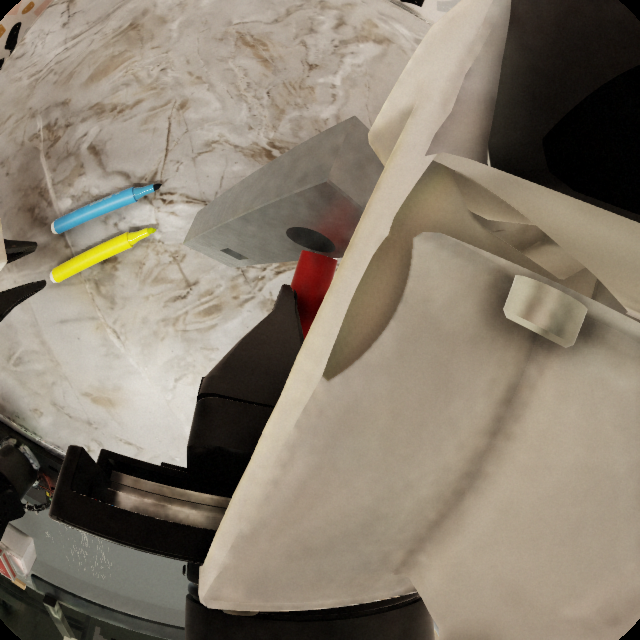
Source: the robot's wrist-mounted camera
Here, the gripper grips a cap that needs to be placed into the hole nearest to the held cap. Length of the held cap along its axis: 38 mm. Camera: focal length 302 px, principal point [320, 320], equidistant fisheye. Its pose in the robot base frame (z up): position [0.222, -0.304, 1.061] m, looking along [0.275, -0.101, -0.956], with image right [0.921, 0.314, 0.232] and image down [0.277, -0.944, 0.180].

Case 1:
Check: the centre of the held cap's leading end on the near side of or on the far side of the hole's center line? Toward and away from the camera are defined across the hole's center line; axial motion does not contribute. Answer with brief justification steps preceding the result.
Leading end at [319, 255], hole at [310, 240]
Gap along the axis ≈ 3.3 mm
Pushed straight in, it lands at [322, 248]
Its miss has a component of 3.5 px to the far side
Scale that way ≈ 0.86 px/mm
Offset = 3.5 / 0.86 = 4.1 mm
So: far side

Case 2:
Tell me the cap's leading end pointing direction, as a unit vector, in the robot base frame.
[-0.04, 1.00, 0.03]

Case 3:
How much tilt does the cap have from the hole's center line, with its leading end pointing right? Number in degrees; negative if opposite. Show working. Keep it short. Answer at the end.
Leading end at [319, 255]
20 mm back along its center line: [306, 301]
If it were straight, that would be at [303, 300]
The difference has a component of 3.5 px right
At about 2.47 px/mm, that's 3.5 / 2.47 = 1.4 mm
Its back end leans asin(1.4 / 20) = 4° that way, so its leading end points left
So: -4

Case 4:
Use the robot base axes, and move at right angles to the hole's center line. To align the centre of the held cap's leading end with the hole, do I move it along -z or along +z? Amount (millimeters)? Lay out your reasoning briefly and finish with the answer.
Move right ≈ -5.7 mm, along [0.98, -0.04, 0.18]
Move to the far side ≈ -4.1 mm, along [0.17, -0.23, -0.96]
z: -5.7 × 0.18 + -4.1 × -0.96 = 2.9 mm
So: +z, 2.9 mm

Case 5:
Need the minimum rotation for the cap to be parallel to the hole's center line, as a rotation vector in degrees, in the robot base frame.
[-14, 0, -7]

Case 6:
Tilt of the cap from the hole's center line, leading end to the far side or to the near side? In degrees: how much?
near side, 15 degrees

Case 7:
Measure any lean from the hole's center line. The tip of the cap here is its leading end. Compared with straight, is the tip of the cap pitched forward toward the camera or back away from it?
The tip is pitched forward toward the camera.

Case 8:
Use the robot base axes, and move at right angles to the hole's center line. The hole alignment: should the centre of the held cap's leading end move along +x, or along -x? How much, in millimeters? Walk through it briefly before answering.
Move right ≈ -5.7 mm, along [0.98, -0.04, 0.18]
Move to the far side ≈ -4.1 mm, along [0.17, -0.23, -0.96]
x: -5.7 × 0.98 + -4.1 × 0.17 = -6.3 mm
So: -x, 6.3 mm

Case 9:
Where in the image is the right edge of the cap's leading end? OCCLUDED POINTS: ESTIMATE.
[337, 260]

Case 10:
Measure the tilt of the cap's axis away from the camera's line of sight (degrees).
87 degrees

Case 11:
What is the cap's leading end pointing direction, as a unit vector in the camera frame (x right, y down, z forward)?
[0.28, -0.95, -0.14]

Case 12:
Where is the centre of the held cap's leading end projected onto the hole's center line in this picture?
[307, 247]
